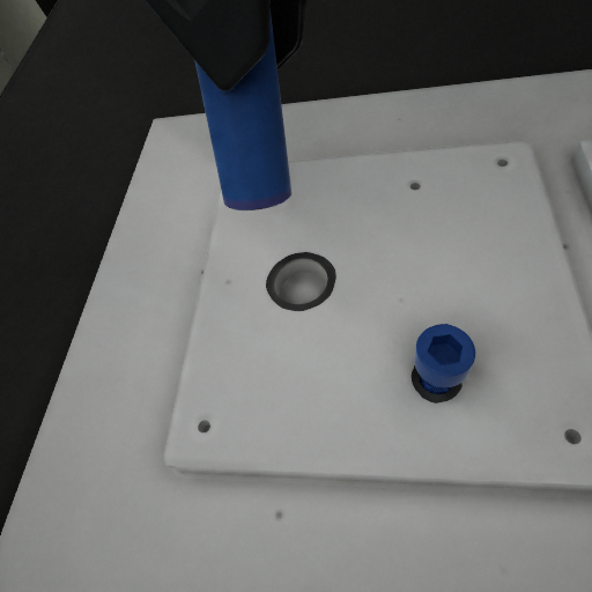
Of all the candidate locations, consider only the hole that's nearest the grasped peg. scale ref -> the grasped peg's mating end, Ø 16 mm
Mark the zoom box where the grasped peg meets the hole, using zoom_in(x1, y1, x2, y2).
zoom_in(80, 20, 430, 370)
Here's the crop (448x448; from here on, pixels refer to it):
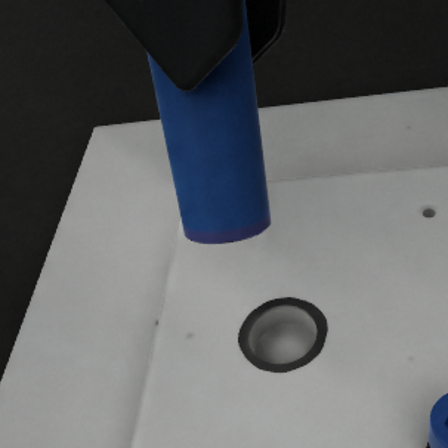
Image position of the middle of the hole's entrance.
[282, 333]
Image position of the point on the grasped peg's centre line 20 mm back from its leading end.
[208, 111]
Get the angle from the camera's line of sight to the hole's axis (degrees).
34 degrees
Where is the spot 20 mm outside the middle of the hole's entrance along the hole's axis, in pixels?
[267, 283]
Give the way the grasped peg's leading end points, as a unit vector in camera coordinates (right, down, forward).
[0.11, 0.86, 0.50]
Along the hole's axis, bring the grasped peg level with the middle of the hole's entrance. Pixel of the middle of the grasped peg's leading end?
[267, 343]
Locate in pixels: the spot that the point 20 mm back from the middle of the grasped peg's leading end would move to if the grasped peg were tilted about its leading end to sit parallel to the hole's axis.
[196, 137]
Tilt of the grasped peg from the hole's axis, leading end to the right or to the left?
left
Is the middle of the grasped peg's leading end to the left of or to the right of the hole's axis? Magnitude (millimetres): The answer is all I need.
left, 4.1 mm
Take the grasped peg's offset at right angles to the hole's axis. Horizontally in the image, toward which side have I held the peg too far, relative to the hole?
The left.
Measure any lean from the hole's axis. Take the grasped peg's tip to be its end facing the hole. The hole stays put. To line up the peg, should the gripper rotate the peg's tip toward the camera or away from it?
Rotate the tip 27° away from the camera.
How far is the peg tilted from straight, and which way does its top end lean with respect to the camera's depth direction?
27 degrees, top end away from the camera
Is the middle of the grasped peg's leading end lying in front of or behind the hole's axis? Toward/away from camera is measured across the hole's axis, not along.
in front
